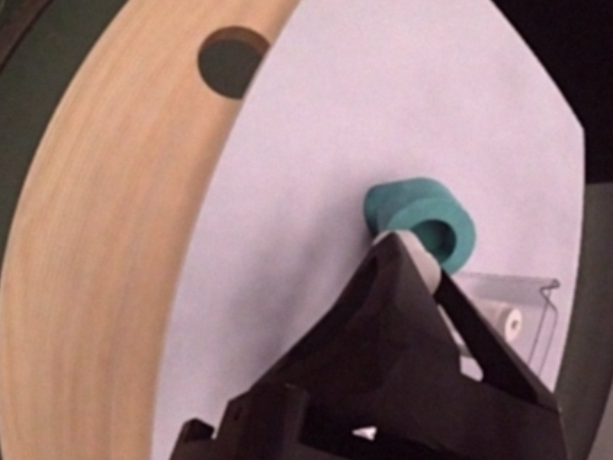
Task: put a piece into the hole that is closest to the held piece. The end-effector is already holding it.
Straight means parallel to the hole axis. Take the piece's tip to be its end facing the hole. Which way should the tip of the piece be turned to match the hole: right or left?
Right
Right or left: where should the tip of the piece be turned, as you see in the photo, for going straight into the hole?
right
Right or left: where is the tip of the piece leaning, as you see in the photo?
left
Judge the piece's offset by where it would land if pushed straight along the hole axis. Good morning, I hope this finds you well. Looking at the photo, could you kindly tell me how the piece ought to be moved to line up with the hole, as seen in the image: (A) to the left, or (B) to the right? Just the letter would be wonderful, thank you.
B
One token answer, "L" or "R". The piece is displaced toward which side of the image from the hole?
L
